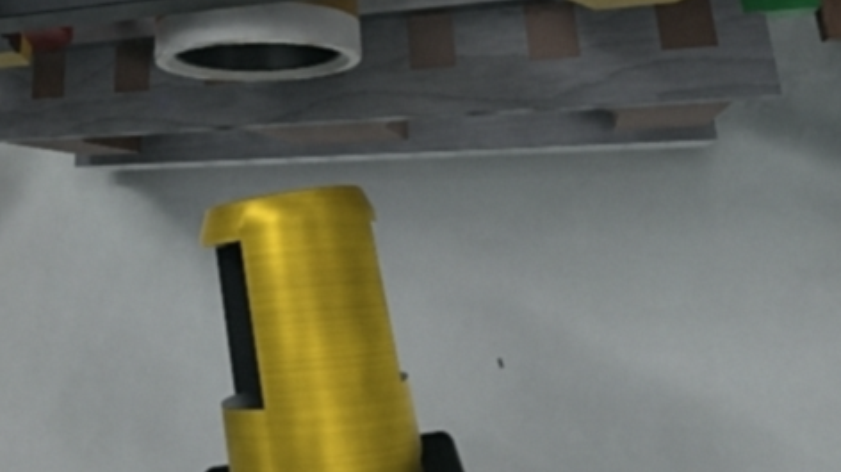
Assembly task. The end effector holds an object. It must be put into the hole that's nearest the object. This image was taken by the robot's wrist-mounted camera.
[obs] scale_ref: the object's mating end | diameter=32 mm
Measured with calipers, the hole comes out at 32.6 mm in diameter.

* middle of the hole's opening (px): (257, 61)
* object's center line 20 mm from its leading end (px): (302, 315)
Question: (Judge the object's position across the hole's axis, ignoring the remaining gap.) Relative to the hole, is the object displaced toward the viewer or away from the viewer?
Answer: Toward the viewer
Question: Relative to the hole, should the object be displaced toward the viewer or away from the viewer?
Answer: Away from the viewer
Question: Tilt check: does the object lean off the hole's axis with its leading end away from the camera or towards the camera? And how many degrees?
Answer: 3° away
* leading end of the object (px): (283, 198)
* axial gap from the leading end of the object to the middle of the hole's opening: 26.6 mm
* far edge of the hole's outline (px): (258, 76)
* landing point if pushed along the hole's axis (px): (278, 55)
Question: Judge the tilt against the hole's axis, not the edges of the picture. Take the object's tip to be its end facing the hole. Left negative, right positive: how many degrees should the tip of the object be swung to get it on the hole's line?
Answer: 8°
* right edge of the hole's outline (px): (345, 59)
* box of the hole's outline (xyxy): [169, 42, 345, 76]
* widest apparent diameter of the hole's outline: 176 px
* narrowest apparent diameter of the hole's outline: 33 px
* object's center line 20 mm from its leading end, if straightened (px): (286, 316)
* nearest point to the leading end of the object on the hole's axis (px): (260, 199)
